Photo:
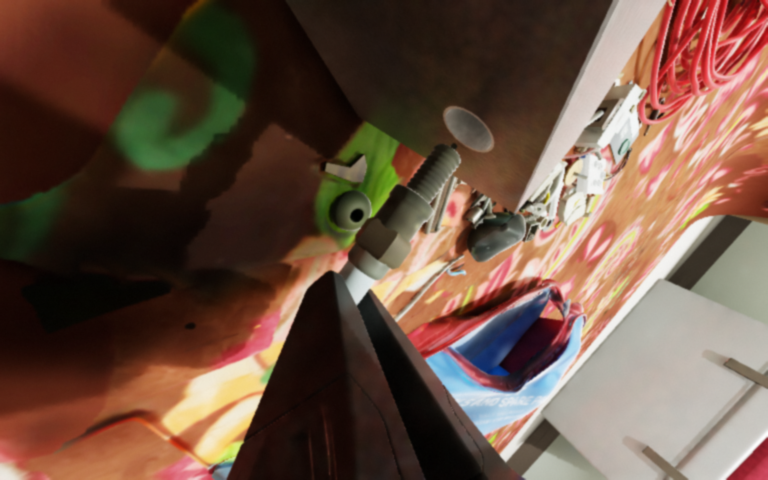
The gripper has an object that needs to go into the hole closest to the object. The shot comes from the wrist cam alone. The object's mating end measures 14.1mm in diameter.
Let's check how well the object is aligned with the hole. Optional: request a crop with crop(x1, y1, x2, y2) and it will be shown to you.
crop(330, 70, 580, 320)
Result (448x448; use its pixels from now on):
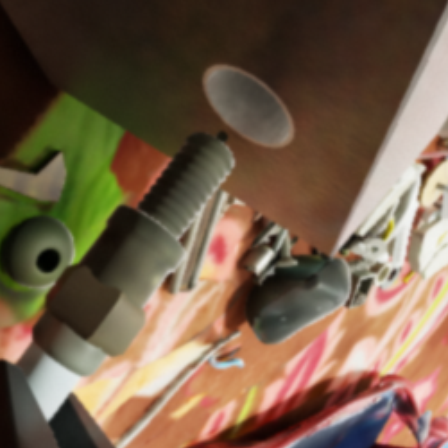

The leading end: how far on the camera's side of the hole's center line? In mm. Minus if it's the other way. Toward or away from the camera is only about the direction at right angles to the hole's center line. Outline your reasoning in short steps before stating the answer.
Leading end at (224, 134), hole at (246, 108)
Gap along the axis ≈ 2.8 mm
Pushed straight in, it lands at (235, 120)
Its miss has a component of 16.3 px further from the camera
Scale that way ≈ 2.97 px/mm
Offset = 16.3 / 2.97 = 5.5 mm
Answer: -5.5

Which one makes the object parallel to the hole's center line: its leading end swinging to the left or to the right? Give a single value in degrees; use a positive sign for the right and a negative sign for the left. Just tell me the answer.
+3

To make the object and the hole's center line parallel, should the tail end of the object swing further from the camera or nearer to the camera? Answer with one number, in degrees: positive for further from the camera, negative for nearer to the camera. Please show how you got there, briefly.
If it were straight, the object would be seen about 67° from end-on
It's seen about 65° from end-on
Its tail end leans 67 - 65 = 2° nearer to the camera, so its leading end points further from the camera
Answer: +2
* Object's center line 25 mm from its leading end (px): (135, 254)
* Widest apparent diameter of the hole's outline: 100 px
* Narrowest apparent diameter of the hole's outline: 50 px
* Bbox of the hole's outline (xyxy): [206, 69, 289, 144]
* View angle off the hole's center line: 64°
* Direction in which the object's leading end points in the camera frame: [0.59, -0.81, 0.01]
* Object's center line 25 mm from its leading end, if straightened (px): (128, 249)
